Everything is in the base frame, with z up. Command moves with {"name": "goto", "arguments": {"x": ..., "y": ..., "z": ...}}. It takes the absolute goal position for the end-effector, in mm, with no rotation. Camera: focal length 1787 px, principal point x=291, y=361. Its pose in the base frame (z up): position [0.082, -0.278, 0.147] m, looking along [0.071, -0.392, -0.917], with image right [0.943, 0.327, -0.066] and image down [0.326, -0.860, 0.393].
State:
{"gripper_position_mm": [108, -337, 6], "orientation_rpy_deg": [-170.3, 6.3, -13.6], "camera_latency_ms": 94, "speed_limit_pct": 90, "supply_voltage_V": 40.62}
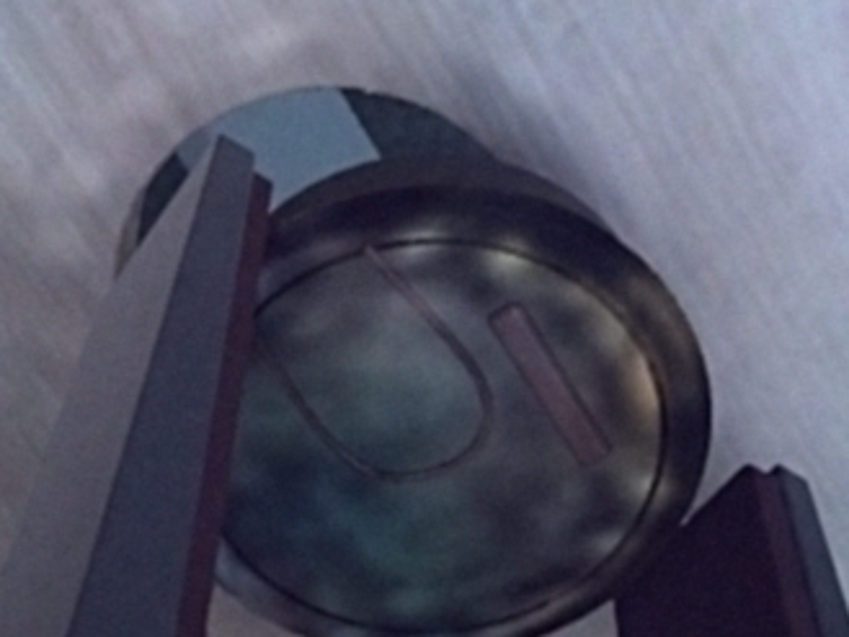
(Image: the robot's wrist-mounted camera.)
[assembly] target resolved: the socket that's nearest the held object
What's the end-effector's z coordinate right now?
6
